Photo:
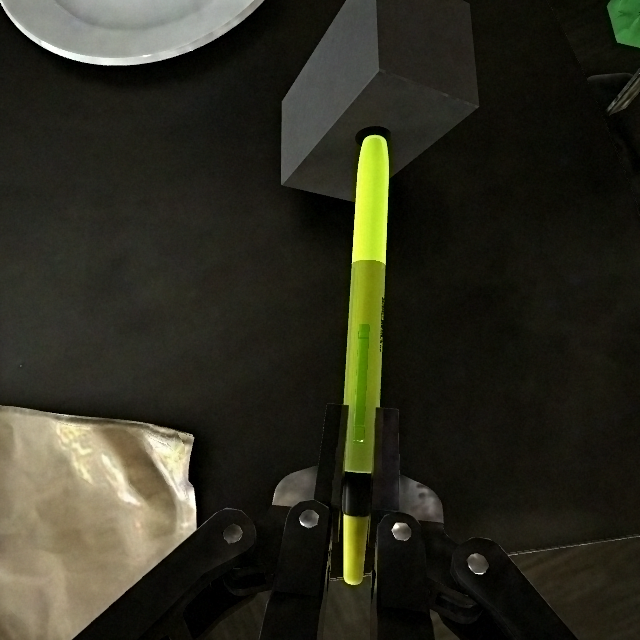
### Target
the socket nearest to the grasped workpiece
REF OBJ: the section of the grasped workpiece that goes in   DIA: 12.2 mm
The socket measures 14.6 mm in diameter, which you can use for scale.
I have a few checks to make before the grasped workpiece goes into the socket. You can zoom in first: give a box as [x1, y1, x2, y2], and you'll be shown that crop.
[320, 60, 510, 250]
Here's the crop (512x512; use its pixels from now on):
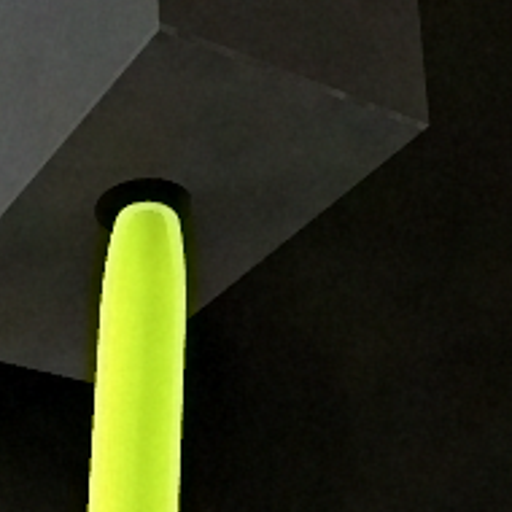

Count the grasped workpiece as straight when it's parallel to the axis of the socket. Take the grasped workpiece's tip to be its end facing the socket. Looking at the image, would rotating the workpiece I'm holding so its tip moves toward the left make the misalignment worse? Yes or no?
No

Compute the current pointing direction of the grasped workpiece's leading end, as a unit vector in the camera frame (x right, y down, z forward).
[0.07, -0.98, 0.20]

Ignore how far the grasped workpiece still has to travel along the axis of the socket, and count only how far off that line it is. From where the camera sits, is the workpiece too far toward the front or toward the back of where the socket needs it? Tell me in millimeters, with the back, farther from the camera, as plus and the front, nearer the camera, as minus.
-3.6 mm

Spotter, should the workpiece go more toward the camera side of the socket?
No

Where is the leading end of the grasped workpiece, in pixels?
(147, 216)

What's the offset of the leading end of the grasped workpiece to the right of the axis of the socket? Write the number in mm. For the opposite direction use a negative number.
0.5

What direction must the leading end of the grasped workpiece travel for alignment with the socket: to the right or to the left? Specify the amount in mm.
0.5 mm left

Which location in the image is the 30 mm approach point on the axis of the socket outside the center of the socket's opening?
(150, 395)

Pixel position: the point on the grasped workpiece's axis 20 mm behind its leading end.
(141, 343)

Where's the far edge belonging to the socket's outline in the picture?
(144, 236)

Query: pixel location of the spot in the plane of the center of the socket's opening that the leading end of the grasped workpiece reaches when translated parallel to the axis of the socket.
(146, 193)

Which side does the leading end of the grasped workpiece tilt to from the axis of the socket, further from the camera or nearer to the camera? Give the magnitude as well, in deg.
0.7° nearer

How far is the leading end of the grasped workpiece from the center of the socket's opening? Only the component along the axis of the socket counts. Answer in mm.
3.7 mm

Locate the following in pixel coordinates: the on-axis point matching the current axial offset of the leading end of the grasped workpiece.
(144, 230)

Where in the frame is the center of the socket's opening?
(143, 208)

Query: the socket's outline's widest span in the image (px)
100

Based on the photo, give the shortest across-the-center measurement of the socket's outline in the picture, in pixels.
58
